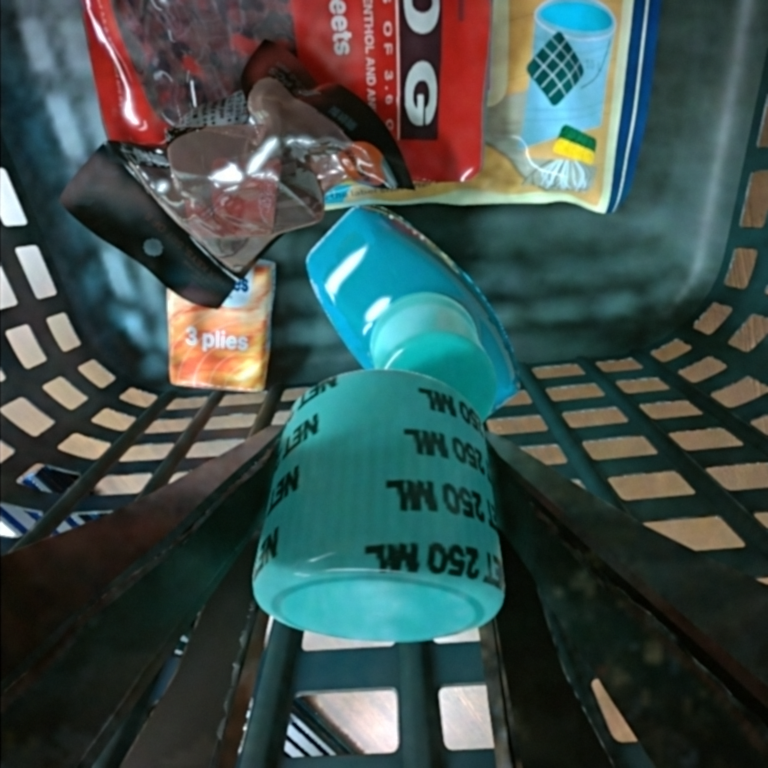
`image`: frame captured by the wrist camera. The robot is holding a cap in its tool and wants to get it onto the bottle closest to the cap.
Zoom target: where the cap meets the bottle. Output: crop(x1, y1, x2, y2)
crop(170, 290, 640, 760)
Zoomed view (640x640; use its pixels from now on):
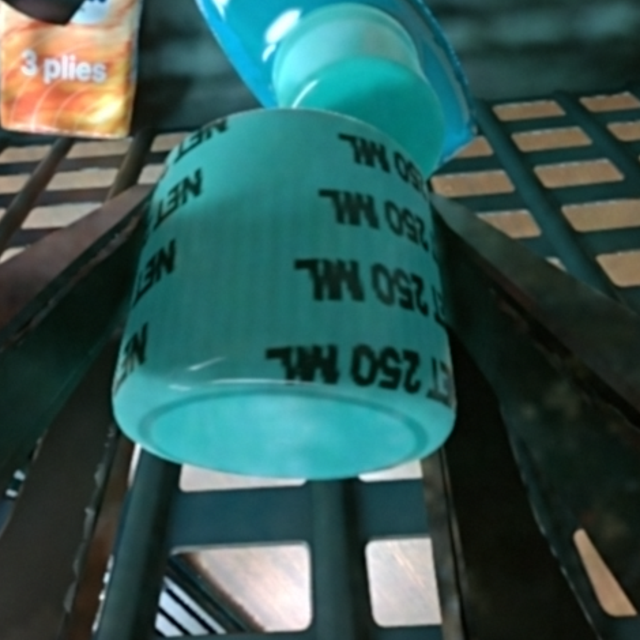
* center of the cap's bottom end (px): (291, 195)
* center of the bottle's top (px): (362, 141)
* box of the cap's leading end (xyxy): [160, 100, 424, 264]
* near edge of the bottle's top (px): (355, 60)
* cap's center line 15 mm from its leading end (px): (287, 306)
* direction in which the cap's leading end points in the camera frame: [0.03, -0.71, 0.70]
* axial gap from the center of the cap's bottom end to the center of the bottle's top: 11 mm
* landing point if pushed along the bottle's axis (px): (292, 157)
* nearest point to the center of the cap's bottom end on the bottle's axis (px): (371, 178)

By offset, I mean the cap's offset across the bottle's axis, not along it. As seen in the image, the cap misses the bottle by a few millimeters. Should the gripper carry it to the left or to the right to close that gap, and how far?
To the right, 10 mm

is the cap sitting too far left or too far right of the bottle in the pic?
too far left

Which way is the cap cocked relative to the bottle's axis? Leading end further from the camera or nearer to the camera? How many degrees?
21° nearer

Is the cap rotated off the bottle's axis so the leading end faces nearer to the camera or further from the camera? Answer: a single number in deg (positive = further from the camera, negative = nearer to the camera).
-21

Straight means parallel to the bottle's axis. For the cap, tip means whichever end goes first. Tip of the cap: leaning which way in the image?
Right

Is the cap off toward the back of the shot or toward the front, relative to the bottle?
Toward the back

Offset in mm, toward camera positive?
-1 mm
